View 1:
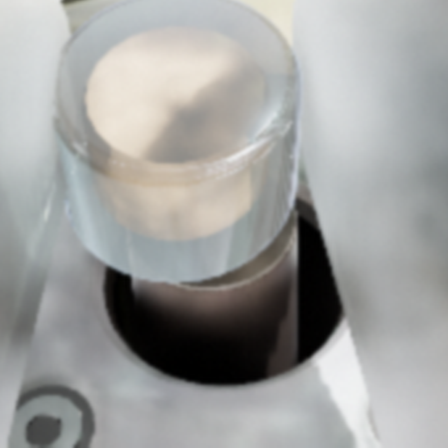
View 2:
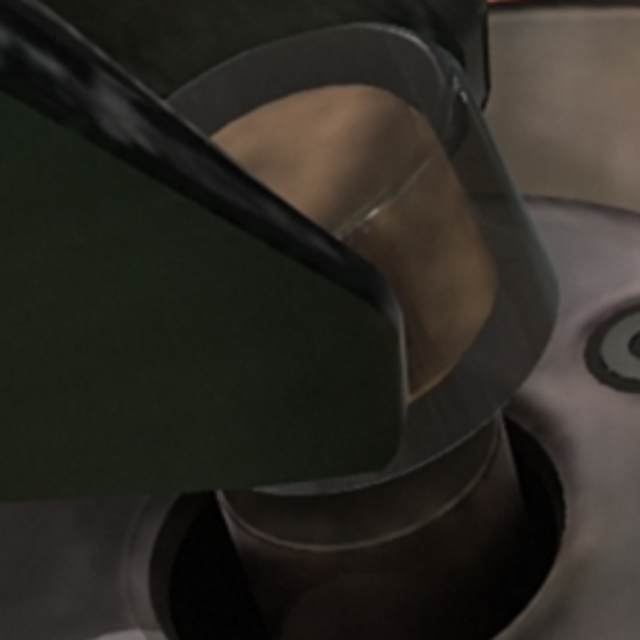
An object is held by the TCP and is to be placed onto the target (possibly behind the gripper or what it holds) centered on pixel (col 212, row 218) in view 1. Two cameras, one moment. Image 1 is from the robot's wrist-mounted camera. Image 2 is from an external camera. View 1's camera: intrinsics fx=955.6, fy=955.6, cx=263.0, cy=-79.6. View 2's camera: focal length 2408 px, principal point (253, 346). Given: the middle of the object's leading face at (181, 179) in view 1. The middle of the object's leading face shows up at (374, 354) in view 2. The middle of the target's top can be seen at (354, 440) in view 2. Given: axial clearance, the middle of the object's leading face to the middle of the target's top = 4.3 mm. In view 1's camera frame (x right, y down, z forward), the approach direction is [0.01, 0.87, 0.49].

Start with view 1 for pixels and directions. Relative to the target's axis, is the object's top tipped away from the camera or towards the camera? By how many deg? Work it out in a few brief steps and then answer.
If it were straight, the object would be seen about 46° from end-on
It's seen about 36° from end-on
Its top leans 46 - 36 = 10° towards the camera, so its bottom points away from the camera
So: 10° towards

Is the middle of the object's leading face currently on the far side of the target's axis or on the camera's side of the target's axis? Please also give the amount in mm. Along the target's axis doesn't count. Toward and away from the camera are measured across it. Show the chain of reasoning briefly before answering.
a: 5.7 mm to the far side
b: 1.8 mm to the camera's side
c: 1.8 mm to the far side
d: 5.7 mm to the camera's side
View 1: bottom at (181, 179), target at (212, 218)
View 2: bottom at (374, 354), target at (354, 440)
Let g be the gap along the axis, d the offset away from view 1's camera, and s the offset to the right in view 1
s ≈ -3.0 mm
In view 1 it looks 4.2 mm out along the axis: 0.69 g + 0.73 d + 0.01 s = 4.2
In view 2 it looks 4.7 mm out along the axis: 0.75 g - 0.21 d - 0.62 s = 4.7
Solving: g = 4.3 mm, d = 1.8 mm
So: c

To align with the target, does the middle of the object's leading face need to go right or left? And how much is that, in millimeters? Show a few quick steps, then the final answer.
Bottom at (181, 179), target at (212, 218)
Gap along the axis ≈ 4.3 mm
Pushed straight on, it lands at (183, 208)
Its miss has a component of 28.0 px left
Scale that way ≈ 9.27 px/mm
Offset = 28.0 / 9.27 = 3.0 mm
So: 3.0 mm right

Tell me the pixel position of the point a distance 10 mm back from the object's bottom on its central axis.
(177, 118)

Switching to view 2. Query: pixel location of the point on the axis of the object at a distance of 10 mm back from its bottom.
(309, 235)

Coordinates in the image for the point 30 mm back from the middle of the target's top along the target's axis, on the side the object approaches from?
(230, 44)

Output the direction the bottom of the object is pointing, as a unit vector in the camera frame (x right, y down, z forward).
[0.41, 0.71, 0.57]

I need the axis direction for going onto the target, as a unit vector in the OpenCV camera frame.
[0.25, 0.75, 0.62]

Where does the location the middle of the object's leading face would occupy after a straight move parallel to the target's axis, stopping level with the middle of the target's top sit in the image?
(389, 405)

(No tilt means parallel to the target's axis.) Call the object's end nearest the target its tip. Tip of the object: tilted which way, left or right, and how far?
9° to the right

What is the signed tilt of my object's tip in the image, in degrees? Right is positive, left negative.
9°
